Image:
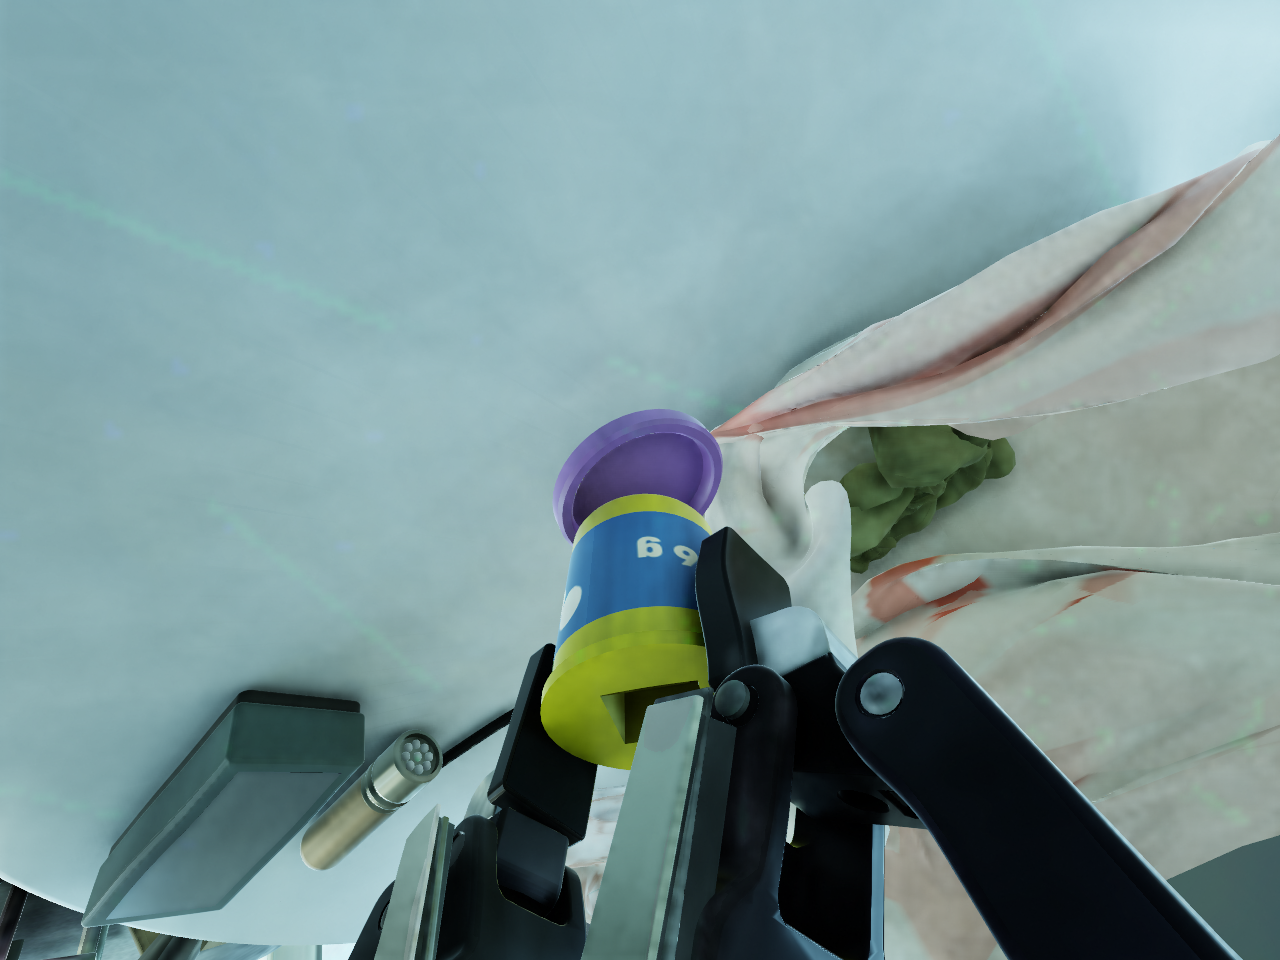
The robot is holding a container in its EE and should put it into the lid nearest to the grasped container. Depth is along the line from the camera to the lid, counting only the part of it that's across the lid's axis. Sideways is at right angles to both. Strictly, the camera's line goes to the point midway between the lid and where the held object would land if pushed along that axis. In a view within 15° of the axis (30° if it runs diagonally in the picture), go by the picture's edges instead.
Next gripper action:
Swing the container's tail end 18° to the right and 12° away from the viewer, pivoting on its leading end. Shift the container 7 mm to the right and 2 mm toward the viewer. Then guide it straight in.
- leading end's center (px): x=643, y=546
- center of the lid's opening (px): x=645, y=497
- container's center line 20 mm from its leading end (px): x=646, y=606
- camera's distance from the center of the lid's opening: 15.2 cm
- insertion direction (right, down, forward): [-0.38, -0.62, 0.69]
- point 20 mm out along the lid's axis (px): x=675, y=547
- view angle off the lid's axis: 48°
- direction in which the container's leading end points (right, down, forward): [-0.03, -0.61, 0.79]
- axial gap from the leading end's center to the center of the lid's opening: 13 mm
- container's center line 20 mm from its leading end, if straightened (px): x=675, y=604
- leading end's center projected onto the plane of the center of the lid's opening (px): x=625, y=514
